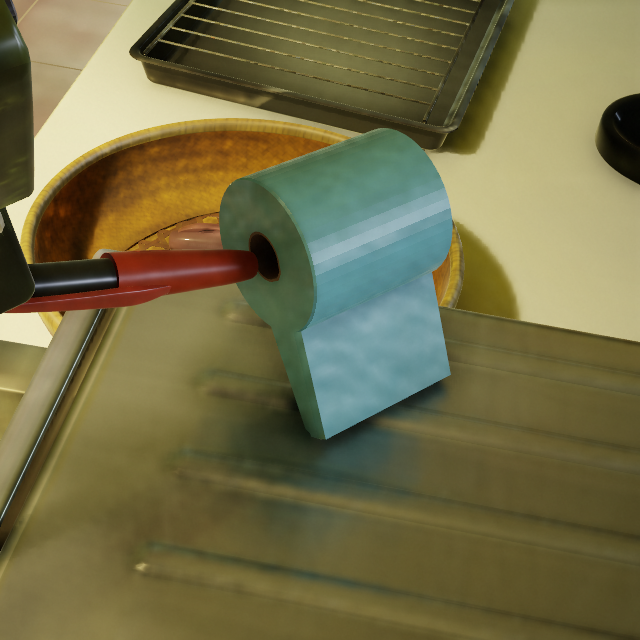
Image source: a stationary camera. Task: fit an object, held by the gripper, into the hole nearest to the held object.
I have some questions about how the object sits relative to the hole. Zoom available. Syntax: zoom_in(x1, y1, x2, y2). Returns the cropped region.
zoom_in(90, 150, 320, 380)
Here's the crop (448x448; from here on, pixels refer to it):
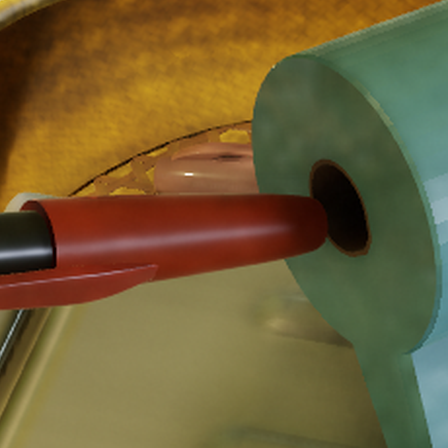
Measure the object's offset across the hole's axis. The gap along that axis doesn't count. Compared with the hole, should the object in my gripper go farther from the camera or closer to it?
It should go closer to the camera.
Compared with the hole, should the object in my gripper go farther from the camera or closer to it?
It should go closer to the camera.
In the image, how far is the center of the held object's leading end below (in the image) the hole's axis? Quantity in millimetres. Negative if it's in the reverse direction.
0.4
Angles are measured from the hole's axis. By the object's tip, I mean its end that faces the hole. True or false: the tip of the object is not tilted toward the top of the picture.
True
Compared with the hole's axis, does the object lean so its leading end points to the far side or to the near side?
far side
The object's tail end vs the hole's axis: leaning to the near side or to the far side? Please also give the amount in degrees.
5 deg to the near side
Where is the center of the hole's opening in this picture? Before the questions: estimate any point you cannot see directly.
[339, 209]
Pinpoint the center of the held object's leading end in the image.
[314, 223]
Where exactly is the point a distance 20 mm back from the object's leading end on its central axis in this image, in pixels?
[169, 236]
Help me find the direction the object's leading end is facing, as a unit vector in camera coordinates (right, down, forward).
[0.82, -0.10, 0.57]
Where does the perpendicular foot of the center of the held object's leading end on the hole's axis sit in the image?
[324, 215]
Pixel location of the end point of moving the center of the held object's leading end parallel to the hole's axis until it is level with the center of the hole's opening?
[330, 217]
